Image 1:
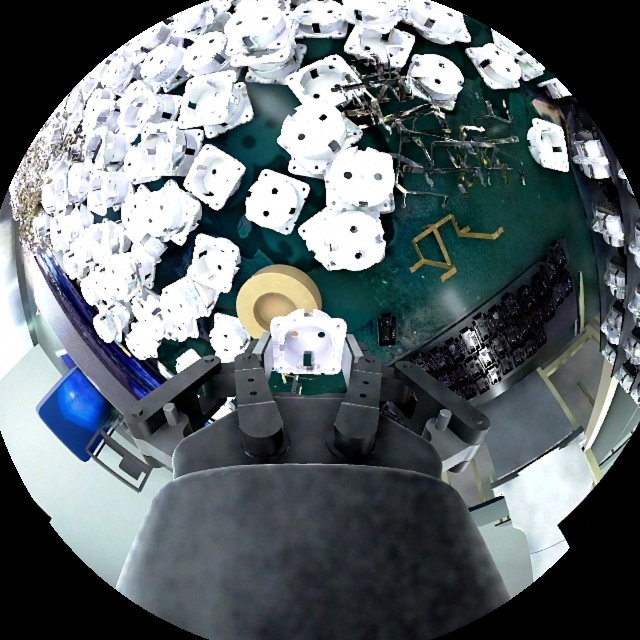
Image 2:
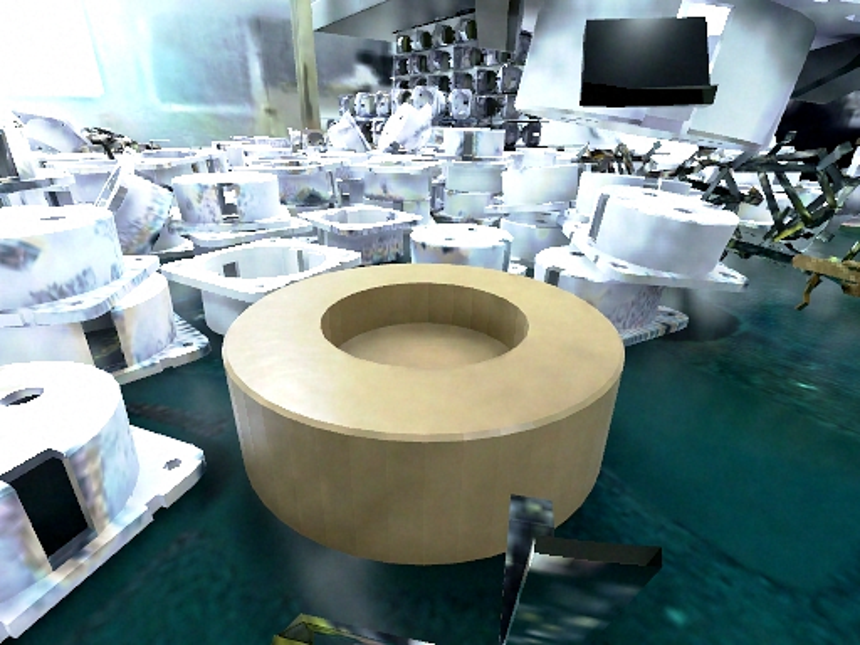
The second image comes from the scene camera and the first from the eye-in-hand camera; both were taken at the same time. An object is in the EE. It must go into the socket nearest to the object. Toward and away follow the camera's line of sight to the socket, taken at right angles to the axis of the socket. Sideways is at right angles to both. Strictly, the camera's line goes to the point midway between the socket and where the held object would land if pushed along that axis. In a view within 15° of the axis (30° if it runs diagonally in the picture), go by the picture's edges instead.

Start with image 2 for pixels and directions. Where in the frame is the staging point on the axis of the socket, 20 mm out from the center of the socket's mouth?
(426, 219)

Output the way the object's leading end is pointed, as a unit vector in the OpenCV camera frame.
[-0.16, 0.89, 0.42]

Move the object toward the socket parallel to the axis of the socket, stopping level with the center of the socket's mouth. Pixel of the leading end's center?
(595, 316)

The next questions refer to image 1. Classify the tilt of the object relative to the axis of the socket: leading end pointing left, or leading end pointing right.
left

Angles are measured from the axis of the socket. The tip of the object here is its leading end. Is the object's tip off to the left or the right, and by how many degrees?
The left, 8°

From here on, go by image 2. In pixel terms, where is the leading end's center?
(629, 131)

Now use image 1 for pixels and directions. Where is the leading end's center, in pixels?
(308, 333)

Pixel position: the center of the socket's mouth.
(275, 314)

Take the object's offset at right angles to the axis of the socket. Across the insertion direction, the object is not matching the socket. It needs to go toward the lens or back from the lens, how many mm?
Back from the lens, 19.7 mm.

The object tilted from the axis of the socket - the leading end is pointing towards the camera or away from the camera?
away

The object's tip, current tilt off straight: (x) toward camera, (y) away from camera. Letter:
y

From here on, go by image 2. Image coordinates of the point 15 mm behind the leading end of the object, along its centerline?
(662, 31)

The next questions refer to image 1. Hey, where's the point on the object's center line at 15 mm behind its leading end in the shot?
(307, 345)

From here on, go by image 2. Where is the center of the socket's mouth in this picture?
(424, 316)

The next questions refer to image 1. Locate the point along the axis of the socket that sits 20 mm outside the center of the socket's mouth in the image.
(268, 326)

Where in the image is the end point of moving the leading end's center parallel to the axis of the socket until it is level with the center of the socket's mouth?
(314, 310)

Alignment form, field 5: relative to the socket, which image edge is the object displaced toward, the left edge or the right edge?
Right edge

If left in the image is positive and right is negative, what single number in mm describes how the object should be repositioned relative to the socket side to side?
+29.9 mm

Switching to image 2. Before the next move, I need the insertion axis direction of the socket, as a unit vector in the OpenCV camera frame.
[-0.02, 0.91, 0.41]
